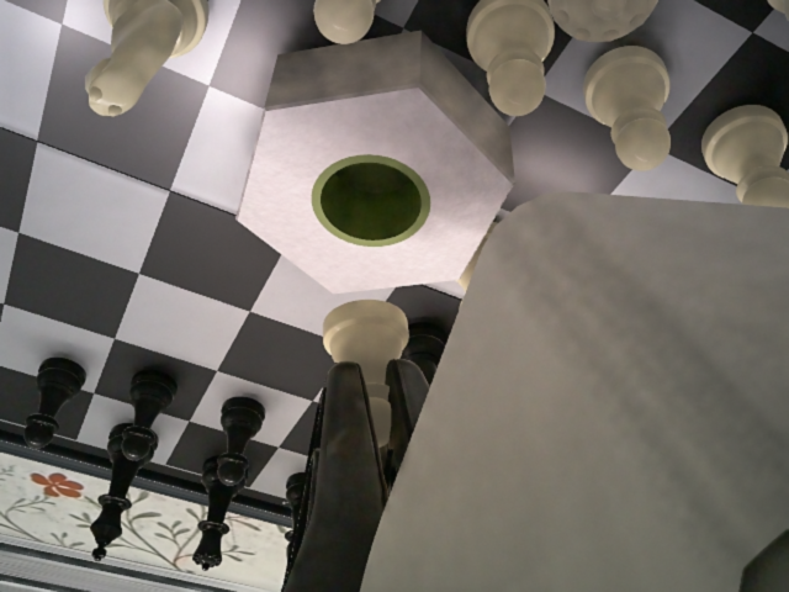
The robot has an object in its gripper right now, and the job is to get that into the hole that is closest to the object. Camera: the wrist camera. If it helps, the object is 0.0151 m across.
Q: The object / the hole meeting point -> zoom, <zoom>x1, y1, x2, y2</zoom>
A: <zoom>280, 80, 650, 450</zoom>
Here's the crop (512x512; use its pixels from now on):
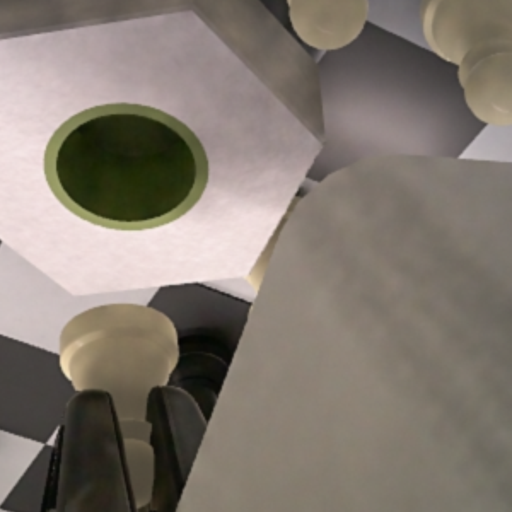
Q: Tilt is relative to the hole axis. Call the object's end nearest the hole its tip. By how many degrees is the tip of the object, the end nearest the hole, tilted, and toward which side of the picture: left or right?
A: 7° to the left
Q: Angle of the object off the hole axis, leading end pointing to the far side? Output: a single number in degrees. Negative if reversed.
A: -6
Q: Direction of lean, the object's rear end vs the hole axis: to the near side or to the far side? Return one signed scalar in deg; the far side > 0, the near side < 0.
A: 6
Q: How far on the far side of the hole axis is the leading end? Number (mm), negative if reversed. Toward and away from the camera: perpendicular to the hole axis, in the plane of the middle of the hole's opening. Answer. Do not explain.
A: 10.7
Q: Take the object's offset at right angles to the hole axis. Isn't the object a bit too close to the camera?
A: No
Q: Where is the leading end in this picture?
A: (117,337)
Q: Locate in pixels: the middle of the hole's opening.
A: (126,170)
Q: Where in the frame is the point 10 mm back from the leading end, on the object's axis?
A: (122,403)
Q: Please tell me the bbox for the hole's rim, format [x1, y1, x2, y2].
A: [56, 114, 195, 221]
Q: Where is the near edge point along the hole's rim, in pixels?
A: (130,114)
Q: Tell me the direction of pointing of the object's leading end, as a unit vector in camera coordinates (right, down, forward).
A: [-0.08, -0.80, 0.60]
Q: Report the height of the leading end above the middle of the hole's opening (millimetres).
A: 20.4
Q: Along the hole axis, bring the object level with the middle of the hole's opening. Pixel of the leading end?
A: (127,228)
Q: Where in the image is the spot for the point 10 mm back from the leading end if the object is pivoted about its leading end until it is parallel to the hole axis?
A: (112,398)
